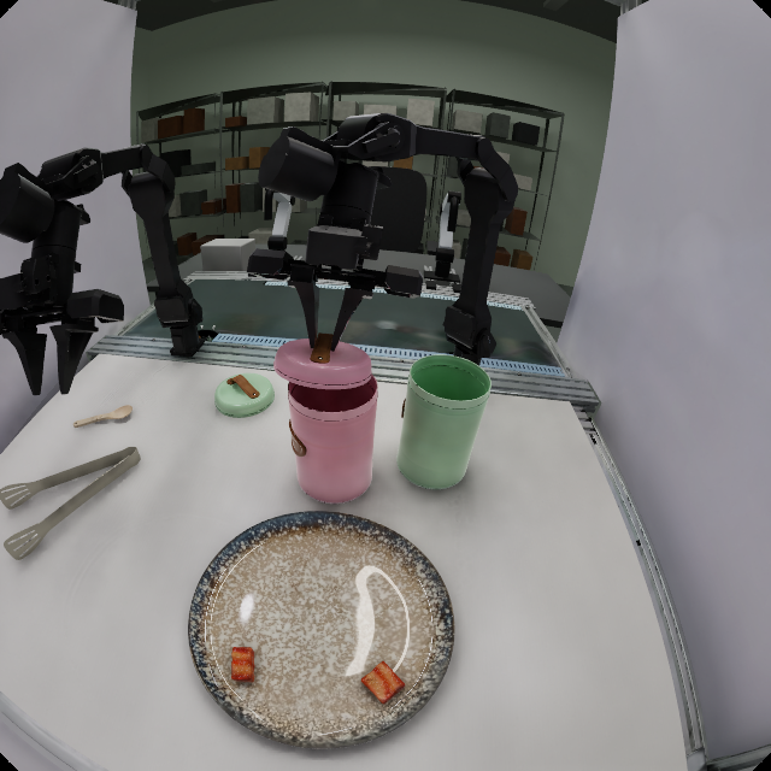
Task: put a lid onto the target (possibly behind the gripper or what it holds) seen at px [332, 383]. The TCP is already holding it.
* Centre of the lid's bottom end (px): (322, 369)
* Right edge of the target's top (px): (377, 383)
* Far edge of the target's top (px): (331, 360)
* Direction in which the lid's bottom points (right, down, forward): [-0.16, 0.91, 0.37]
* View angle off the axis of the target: 54.8°
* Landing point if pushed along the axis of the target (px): (322, 379)
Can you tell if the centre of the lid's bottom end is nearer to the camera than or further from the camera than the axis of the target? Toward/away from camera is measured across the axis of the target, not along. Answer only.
Further
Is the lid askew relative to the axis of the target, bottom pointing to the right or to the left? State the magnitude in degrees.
6.6° left
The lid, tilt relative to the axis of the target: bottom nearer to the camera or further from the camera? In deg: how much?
12.1° nearer
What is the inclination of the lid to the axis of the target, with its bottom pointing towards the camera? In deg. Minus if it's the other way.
12.1
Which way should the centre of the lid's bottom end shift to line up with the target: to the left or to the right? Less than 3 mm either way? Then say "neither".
Right
